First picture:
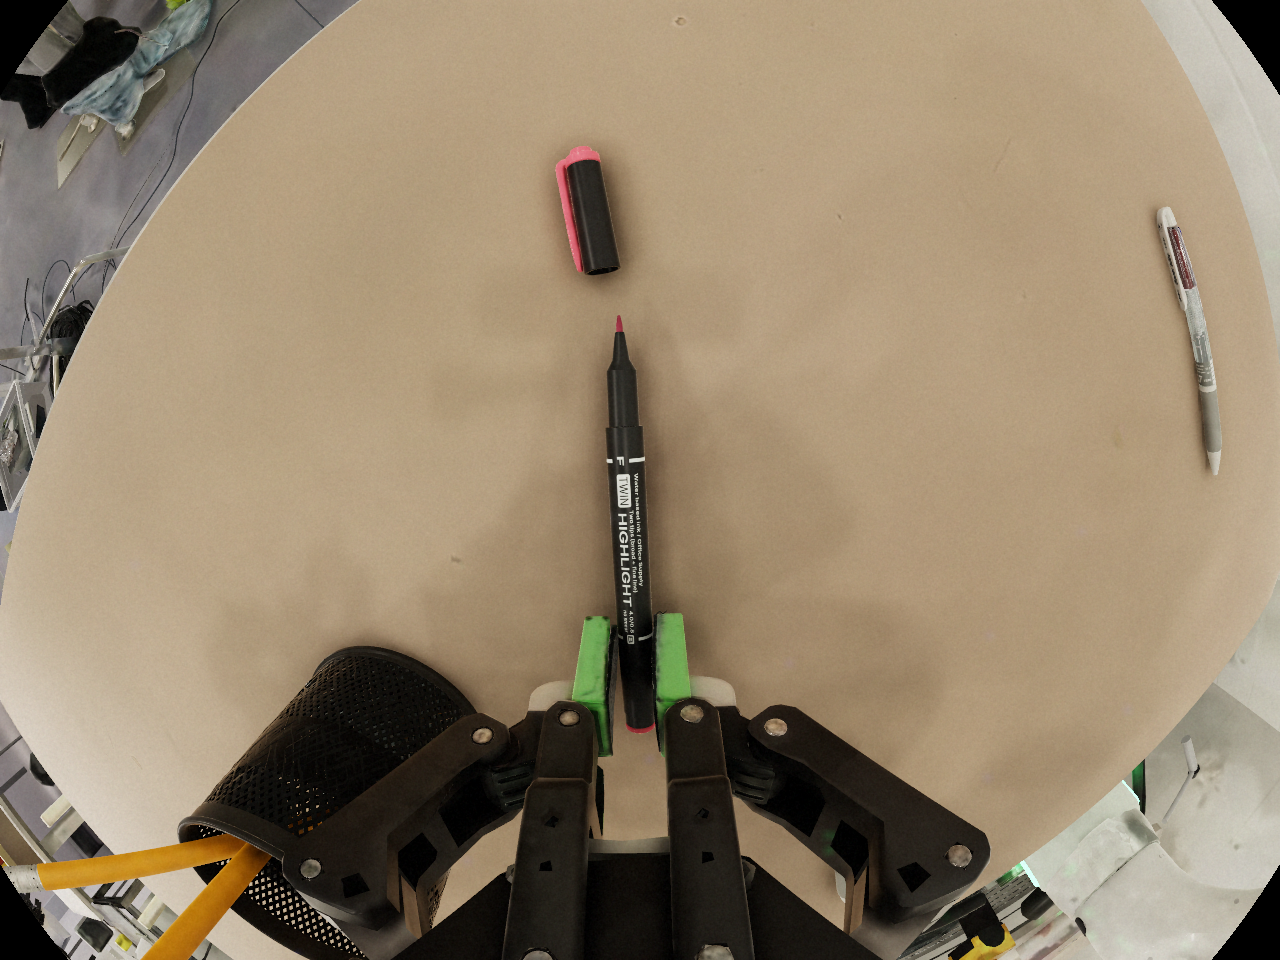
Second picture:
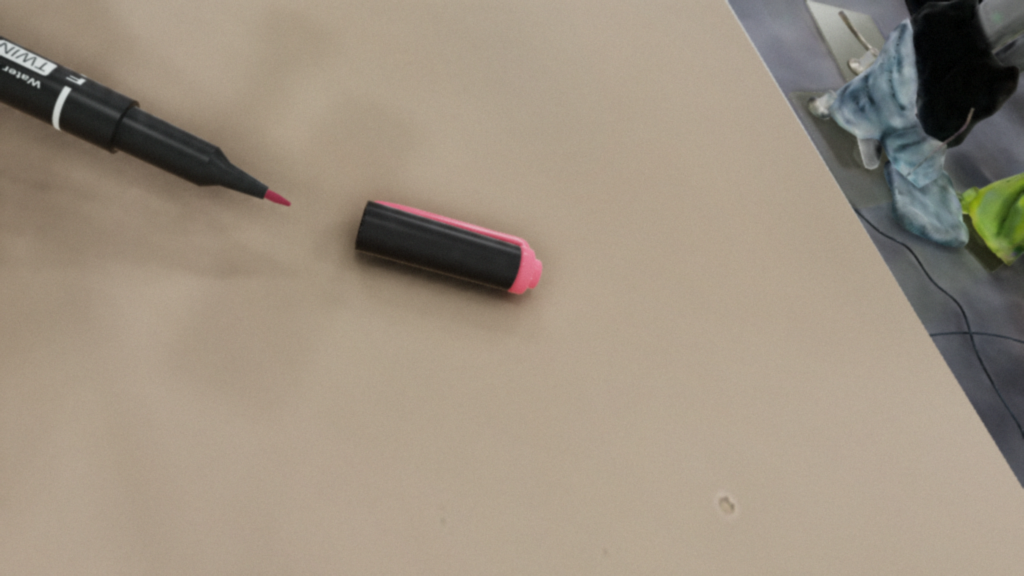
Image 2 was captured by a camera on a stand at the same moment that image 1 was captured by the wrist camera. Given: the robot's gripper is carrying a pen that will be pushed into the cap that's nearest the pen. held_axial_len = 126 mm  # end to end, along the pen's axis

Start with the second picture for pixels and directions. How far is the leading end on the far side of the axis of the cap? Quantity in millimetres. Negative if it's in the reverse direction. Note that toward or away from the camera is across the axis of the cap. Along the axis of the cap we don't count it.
-3.8
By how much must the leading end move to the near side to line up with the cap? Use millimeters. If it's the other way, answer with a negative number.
-3.8
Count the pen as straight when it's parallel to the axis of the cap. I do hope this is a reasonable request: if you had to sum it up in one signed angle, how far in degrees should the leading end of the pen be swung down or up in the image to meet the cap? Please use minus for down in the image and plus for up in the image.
+9.6°
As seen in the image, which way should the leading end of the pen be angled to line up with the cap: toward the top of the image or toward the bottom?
top
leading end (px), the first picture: (618, 314)
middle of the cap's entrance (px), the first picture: (602, 270)
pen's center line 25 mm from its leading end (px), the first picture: (623, 404)
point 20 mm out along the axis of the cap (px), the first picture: (615, 338)
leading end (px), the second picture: (290, 205)
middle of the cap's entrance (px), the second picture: (360, 224)
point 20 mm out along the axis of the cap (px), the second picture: (259, 196)
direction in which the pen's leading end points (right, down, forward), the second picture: [0.87, 0.41, 0.28]
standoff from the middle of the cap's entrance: 13.8 mm
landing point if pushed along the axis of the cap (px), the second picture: (361, 225)
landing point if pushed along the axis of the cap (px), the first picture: (610, 267)
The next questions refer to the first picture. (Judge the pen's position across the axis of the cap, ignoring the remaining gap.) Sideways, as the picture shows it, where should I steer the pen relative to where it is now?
Further left
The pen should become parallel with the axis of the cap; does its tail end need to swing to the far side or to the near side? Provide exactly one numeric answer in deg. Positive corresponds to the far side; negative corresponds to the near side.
6.1
